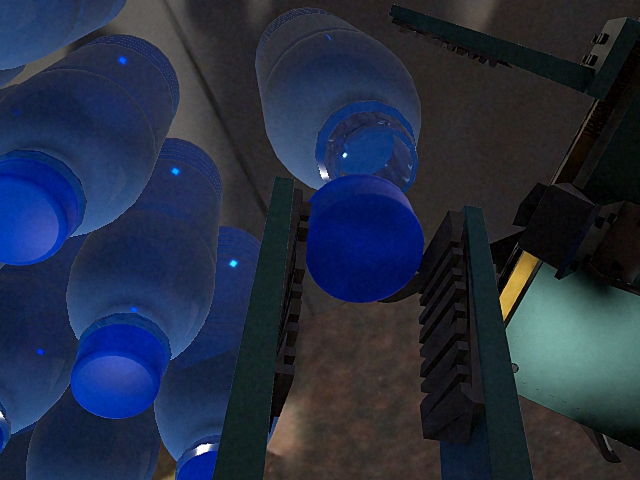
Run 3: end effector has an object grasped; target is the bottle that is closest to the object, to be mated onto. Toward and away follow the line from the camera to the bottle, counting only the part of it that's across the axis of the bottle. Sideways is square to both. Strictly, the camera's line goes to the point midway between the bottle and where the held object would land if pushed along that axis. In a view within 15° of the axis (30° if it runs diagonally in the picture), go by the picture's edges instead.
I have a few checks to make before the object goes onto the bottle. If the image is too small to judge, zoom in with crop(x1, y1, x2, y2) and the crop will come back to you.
crop(210, 40, 470, 300)
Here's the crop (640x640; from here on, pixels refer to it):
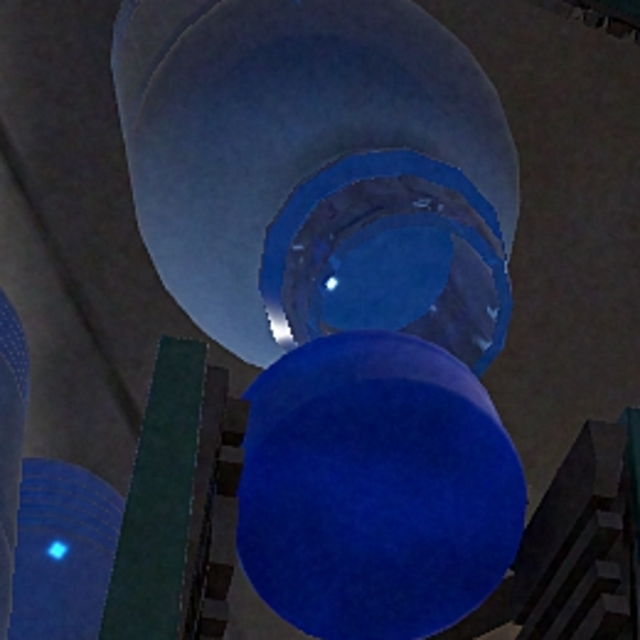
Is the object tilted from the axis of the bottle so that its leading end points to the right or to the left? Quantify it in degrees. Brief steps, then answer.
Leading end at (360, 464)
10 mm back along its center line: (377, 508)
If it were straight, that would be at (379, 506)
The difference has a component of 2.1 px to the left
At about 10.45 px/mm, that's 2.1 / 10.45 = 0.2 mm
Its rear end leans asin(0.2 / 10) = 1° that way, so its leading end points to the right
Answer: Right, 1°
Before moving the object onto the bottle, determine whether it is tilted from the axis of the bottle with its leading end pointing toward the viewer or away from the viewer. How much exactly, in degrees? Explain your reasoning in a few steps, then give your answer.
If it were straight, the object would be seen about 26° from end-on
It's seen about 27° from end-on
Its rear end leans 27 - 26 = 1° away from the viewer, so its leading end points toward the viewer
Answer: Toward, 1°
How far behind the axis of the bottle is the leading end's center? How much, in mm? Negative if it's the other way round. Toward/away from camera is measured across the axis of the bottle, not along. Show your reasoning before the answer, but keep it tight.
Leading end at (360, 464), bottle at (410, 314)
Gap along the axis ≈ 25.4 mm
Pushed straight on, it lands at (322, 377)
Its miss has a component of 13.3 px away from the viewer
Scale that way ≈ 7.99 px/mm
Offset = 13.3 / 7.99 = 1.7 mm
Answer: 1.7
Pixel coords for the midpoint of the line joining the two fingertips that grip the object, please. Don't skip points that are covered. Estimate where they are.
(388, 462)
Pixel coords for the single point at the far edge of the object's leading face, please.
(421, 572)
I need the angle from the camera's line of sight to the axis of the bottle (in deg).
22°
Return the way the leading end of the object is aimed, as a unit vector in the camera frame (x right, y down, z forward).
[-0.11, -0.44, 0.89]
